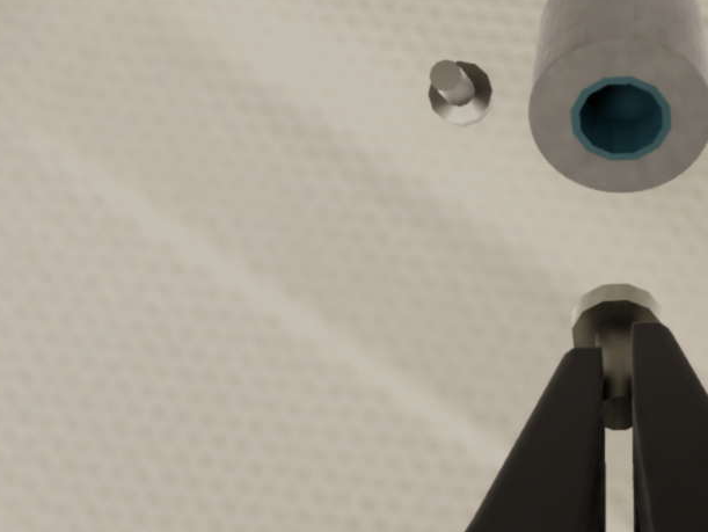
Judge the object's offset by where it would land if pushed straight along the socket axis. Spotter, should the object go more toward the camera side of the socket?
Yes
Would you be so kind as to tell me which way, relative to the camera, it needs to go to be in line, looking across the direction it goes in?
Toward the camera
